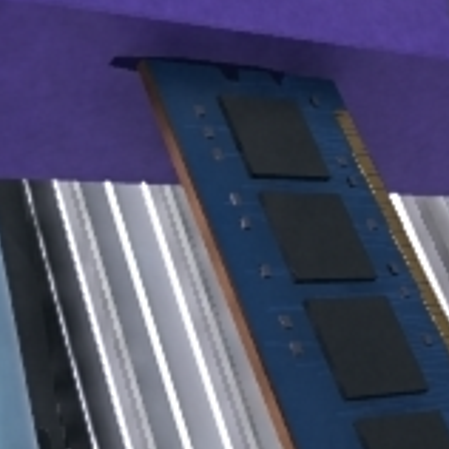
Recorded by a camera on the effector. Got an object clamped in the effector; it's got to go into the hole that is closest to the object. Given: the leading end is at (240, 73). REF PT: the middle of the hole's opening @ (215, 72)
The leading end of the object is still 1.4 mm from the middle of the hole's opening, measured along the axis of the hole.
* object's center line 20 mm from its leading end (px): (300, 210)
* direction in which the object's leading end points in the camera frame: [-0.35, -0.73, 0.59]
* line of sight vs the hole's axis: 58°
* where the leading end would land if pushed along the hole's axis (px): (236, 64)
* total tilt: 1°
